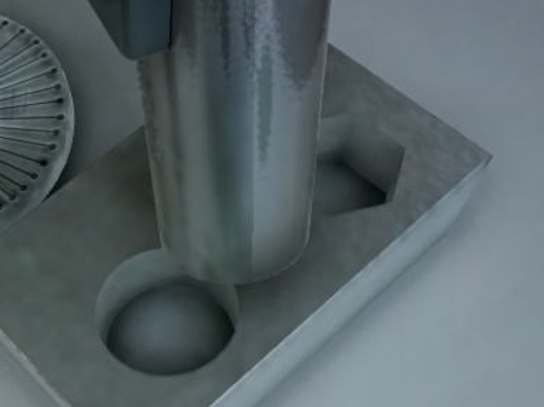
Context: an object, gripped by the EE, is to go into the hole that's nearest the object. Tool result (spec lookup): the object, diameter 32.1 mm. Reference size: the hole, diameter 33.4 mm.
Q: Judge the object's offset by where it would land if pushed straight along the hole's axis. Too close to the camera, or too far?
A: Too far.
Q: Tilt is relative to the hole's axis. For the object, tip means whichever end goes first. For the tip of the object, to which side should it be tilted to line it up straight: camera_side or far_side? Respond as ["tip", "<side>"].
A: ["tip", "far_side"]
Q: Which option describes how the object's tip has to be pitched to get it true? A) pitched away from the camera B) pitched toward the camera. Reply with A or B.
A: A
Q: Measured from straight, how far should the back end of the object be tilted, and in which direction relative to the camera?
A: 16.1°, toward the camera
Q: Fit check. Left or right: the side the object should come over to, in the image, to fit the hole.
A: Left
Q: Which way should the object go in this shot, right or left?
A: It should go left.
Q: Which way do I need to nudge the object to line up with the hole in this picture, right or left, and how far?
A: Left, 15.6 mm
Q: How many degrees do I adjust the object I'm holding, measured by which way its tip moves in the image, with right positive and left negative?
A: -2.3°
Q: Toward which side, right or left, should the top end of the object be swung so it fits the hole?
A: right
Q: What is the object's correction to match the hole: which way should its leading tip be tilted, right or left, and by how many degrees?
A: Left, 2.3 degrees
